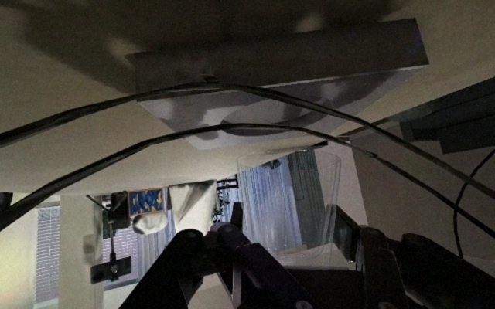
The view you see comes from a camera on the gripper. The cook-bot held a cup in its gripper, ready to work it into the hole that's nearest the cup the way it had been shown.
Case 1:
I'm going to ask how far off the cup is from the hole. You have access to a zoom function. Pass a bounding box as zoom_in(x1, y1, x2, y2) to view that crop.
zoom_in(190, 39, 460, 309)
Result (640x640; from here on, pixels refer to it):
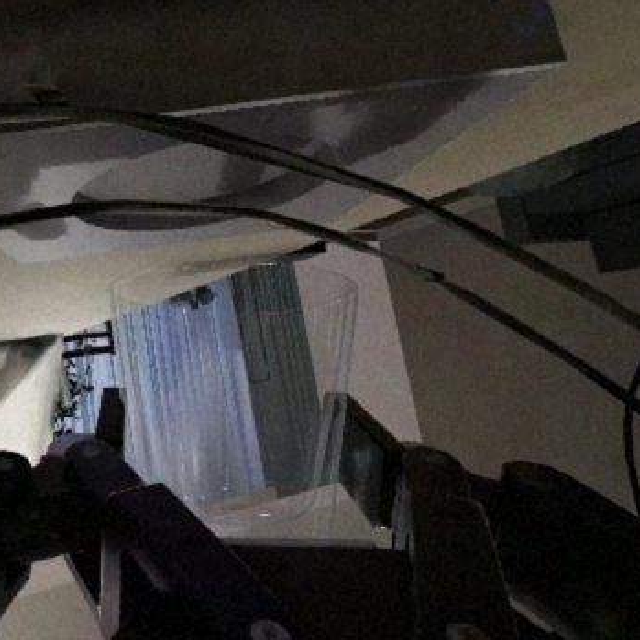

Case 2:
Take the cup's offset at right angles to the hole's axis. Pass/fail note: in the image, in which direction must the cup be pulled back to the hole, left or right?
Left

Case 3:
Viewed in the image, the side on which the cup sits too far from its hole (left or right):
Right

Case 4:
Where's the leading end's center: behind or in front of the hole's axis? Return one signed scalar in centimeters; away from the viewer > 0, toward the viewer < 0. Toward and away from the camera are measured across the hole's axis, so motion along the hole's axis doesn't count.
+1.5

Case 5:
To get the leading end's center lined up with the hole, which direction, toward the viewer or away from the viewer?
toward

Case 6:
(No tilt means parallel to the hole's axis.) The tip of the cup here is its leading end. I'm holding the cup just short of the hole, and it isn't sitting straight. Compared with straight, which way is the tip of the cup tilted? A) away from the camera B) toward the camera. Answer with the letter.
A

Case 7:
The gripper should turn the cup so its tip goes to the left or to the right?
So the tip goes to the left.

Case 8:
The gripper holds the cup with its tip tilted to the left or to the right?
The tip is tilted to the right.

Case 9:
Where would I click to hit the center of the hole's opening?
(201, 194)

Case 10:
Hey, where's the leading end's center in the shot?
(227, 292)

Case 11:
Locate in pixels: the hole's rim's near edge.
(191, 142)

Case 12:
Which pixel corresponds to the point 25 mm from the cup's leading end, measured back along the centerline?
(228, 372)

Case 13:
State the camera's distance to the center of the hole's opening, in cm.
15.3 cm

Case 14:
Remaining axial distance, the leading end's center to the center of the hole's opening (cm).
2.9 cm

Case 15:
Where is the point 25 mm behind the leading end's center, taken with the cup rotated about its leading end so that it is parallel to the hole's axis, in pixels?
(240, 372)

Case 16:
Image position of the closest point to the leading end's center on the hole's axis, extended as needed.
(216, 289)

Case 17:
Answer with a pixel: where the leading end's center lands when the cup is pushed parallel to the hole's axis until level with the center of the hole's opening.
(213, 205)
